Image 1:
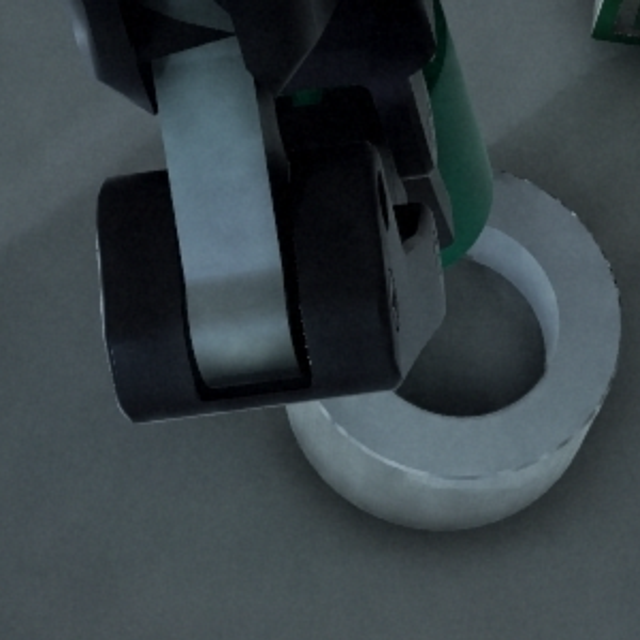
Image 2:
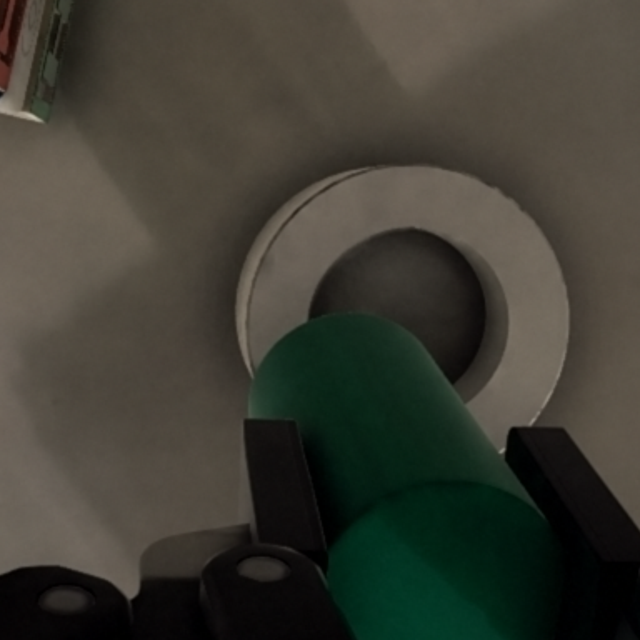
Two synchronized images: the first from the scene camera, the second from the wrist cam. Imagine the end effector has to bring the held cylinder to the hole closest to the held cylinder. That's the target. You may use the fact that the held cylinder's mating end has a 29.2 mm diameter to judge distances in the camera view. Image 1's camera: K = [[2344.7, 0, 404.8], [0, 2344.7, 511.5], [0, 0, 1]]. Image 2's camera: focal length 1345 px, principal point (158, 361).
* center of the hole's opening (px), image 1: (457, 317)
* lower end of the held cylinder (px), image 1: (401, 191)
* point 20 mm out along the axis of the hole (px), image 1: (470, 272)
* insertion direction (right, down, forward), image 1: [-0.08, 0.26, 0.96]
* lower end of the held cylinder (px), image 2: (343, 400)
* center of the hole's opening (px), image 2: (407, 326)
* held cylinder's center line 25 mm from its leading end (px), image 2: (373, 469)
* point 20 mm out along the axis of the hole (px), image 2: (431, 338)
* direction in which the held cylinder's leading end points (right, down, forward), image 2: [-0.03, -0.35, 0.94]
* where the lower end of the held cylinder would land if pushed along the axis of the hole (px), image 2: (326, 381)
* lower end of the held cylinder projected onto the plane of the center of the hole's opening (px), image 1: (390, 243)

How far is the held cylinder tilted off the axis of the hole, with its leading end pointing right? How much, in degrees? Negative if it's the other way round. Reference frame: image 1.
12

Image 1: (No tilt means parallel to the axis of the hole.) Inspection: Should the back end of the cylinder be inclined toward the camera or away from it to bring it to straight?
The back end should be inclined 6° away from the camera.

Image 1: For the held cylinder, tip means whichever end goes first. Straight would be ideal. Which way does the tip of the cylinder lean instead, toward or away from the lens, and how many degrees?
Away from the lens, 6°

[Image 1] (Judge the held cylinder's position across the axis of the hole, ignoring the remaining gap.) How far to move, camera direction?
9.6 mm toward the camera.

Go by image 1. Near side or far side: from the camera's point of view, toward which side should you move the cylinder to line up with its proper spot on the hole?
Near side

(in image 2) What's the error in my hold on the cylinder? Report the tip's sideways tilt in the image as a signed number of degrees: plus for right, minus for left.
-2°

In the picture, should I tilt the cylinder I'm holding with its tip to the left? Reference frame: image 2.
No
